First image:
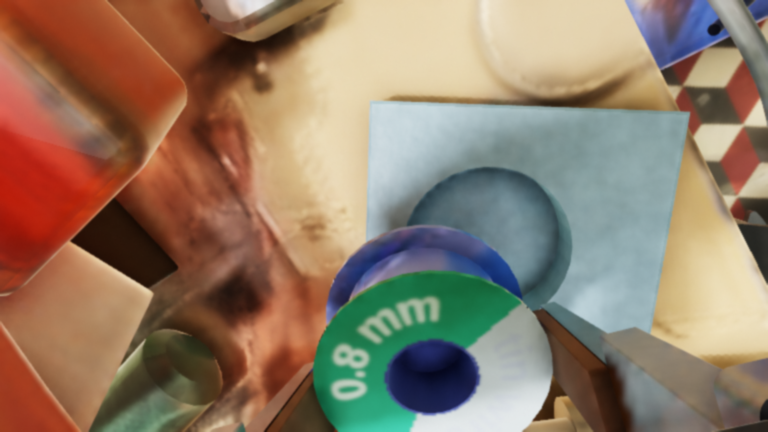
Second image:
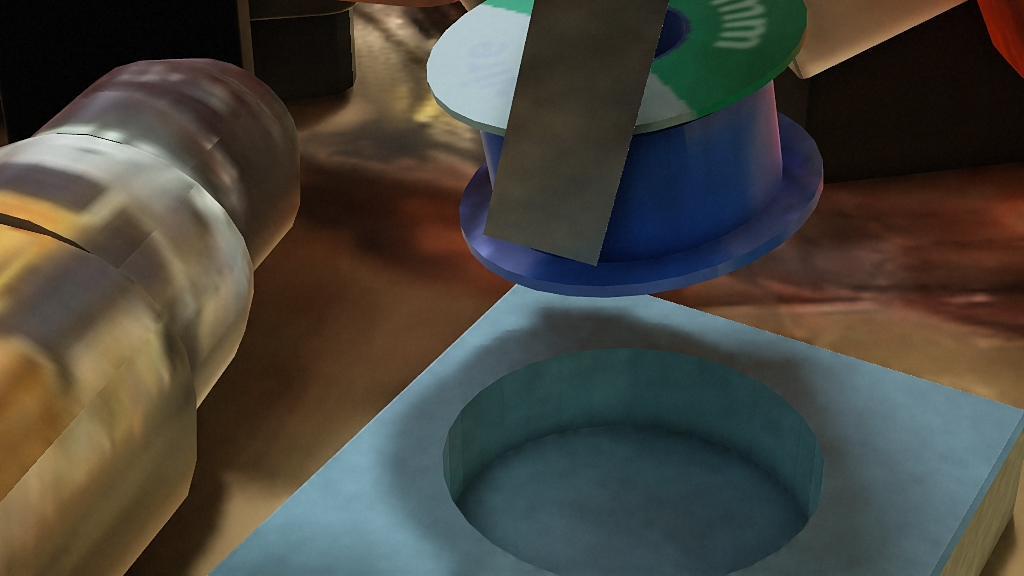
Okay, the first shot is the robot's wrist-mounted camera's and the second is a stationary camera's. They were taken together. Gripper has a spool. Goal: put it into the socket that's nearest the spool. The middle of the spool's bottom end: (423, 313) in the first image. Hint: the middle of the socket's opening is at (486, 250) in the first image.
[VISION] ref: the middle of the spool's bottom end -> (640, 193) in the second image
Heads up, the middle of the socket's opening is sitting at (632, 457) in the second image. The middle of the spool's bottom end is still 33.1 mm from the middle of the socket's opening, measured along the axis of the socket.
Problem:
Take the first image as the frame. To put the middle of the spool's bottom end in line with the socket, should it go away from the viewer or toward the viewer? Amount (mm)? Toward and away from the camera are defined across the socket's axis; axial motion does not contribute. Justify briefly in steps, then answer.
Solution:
The first image: leading end at (423, 313), socket at (486, 250)
The second image: leading end at (640, 193), socket at (632, 457)
Let g be the gap along the axis, d the offset away from the first image's camera, and s the offset to the right in the first image
s ≈ -23.1 mm
In the first image it looks 10.3 mm out along the axis: 0.31 g + 0.93 d + 0.21 s = 10.3
In the second image it looks 40.7 mm out along the axis: 0.79 g + 0.12 d - 0.61 s = 40.7
Solving: g = 32.9 mm, d = 5.3 mm
=> 5.3 mm toward
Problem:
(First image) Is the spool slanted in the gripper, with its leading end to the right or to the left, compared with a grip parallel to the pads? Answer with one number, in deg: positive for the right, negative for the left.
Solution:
0
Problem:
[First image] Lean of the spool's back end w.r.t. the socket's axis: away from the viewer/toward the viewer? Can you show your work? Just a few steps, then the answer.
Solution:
Leading end at (423, 313)
20 mm back along its center line: (429, 359)
If it were straight, that would be at (423, 348)
The difference has a component of 12.4 px away from the viewer
At about 3.68 px/mm, that's 12.4 / 3.68 = 3.4 mm
Its back end leans asin(3.4 / 20) = 10° that way, so its leading end points toward the viewer
=> Away
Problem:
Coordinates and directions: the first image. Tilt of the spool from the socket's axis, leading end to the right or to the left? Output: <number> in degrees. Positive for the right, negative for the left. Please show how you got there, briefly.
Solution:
Leading end at (423, 313)
20 mm back along its center line: (429, 359)
If it were straight, that would be at (423, 348)
The difference has a component of 4.0 px to the right
At about 3.99 px/mm, that's 4.0 / 3.99 = 1.0 mm
Its back end leans asin(1.0 / 20) = 3° that way, so its leading end points to the left
=> -3
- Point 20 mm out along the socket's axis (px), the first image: (494, 268)
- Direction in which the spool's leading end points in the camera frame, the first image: [0.00, -0.37, 0.93]
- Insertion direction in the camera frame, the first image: [0.09, -0.22, 0.97]
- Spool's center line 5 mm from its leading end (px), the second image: (635, 166)
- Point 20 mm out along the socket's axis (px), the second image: (637, 350)
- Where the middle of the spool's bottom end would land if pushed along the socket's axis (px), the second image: (633, 367)
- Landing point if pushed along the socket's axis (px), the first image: (424, 275)
